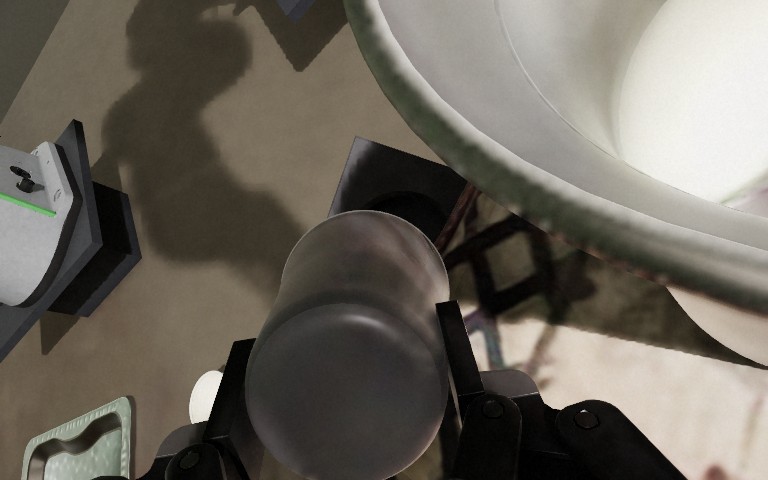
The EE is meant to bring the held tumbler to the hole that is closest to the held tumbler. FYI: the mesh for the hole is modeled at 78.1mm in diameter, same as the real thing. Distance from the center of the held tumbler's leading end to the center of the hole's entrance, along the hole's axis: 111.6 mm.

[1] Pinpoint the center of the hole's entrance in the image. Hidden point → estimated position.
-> [402, 248]
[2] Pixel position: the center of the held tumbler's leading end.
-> [364, 293]
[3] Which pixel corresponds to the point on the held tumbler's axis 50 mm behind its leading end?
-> [358, 327]
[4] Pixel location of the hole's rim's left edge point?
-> [344, 248]
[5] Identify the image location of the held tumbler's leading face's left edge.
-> [280, 294]
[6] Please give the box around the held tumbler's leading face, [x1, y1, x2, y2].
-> [281, 210, 449, 373]
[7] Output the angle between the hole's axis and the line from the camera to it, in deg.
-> 0.9°
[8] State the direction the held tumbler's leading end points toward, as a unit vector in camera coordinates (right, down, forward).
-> [0.01, -0.14, 0.99]
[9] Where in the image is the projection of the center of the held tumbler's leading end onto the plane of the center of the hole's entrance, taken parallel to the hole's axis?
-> [378, 281]
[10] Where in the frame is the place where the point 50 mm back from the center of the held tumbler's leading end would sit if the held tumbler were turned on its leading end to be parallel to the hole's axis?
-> [353, 304]
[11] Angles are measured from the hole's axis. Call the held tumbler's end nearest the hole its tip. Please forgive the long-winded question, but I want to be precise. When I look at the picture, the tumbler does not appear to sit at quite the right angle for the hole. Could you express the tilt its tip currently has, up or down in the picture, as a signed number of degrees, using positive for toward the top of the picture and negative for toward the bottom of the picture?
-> +9.7°
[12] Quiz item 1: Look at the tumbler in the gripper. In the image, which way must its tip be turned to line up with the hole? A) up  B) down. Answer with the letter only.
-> B
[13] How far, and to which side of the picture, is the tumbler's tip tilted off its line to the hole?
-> 1.9° to the left
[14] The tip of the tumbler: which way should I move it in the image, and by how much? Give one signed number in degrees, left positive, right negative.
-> -1.9°
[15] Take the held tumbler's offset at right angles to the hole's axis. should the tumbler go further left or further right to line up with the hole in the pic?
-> further right
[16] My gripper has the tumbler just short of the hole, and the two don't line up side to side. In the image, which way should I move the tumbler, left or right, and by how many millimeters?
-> Right, 16.3 mm
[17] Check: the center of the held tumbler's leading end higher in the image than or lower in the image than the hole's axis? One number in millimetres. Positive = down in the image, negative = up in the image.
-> 22.1
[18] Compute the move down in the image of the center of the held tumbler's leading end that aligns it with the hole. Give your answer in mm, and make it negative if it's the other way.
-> -22.1
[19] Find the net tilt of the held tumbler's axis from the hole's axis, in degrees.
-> 9.9°
